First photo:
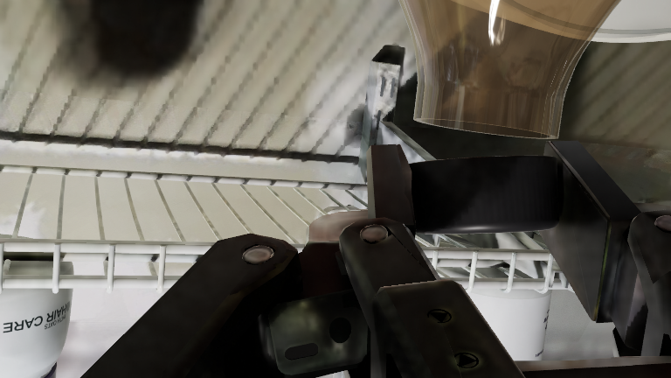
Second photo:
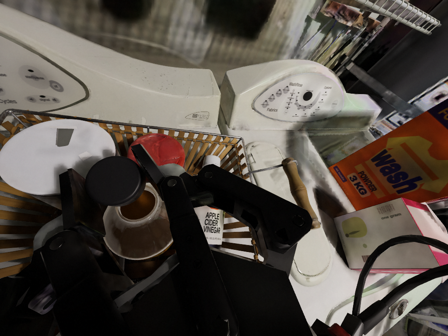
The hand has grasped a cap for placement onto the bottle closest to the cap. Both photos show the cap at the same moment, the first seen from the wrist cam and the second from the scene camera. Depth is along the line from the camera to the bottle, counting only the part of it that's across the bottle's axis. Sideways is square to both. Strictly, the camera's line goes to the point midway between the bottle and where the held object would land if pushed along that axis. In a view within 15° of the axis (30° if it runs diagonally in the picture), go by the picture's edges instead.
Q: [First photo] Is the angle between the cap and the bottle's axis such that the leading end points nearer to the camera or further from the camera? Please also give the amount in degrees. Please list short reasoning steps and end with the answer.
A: Leading end at (479, 161)
10 mm back along its center line: (482, 210)
If it were straight, that would be at (472, 209)
The difference has a component of 1.4 px nearer to the camera
At about 0.85 px/mm, that's 1.4 / 0.85 = 1.6 mm
Its rear end leans asin(1.6 / 10) = 9° that way, so its leading end points further from the camera
Answer: 9 degrees further

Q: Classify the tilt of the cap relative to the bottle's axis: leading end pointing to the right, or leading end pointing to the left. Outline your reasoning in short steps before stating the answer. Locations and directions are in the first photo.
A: Leading end at (479, 161)
10 mm back along its center line: (482, 210)
If it were straight, that would be at (472, 209)
The difference has a component of 9.4 px to the right
At about 5.03 px/mm, that's 9.4 / 5.03 = 1.9 mm
Its rear end leans asin(1.9 / 10) = 11° that way, so its leading end points to the left
Answer: left

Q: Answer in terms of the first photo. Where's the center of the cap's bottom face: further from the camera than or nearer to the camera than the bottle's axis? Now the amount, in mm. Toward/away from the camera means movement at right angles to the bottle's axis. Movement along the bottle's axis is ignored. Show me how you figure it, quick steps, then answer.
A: The first photo: leading end at (479, 161), bottle at (485, 128)
The second photo: leading end at (121, 182), bottle at (137, 201)
Let g be the gap along the axis, d the offset away from the first photo's camera, and s the offset to the right in the first photo
s ≈ -0.1 mm
In the first photo it looks 6.6 mm out along the axis: 1.0 g - 0.07 d = 6.6
In the second photo it looks 15.4 mm out along the axis: 0.34 g + 0.91 d - 0.24 s = 15.4
Solving: g = 7.6 mm, d = 14.1 mm
Answer: 14.1 mm further
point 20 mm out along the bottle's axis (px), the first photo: (469, 235)
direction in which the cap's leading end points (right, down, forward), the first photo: [-0.04, -1.00, 0.03]
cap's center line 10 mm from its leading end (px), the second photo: (116, 180)
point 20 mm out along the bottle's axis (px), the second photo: (132, 191)
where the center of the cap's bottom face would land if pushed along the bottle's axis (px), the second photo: (124, 187)
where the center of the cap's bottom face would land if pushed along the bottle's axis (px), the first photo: (485, 123)

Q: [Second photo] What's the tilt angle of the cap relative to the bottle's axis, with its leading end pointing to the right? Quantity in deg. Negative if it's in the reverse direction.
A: 8
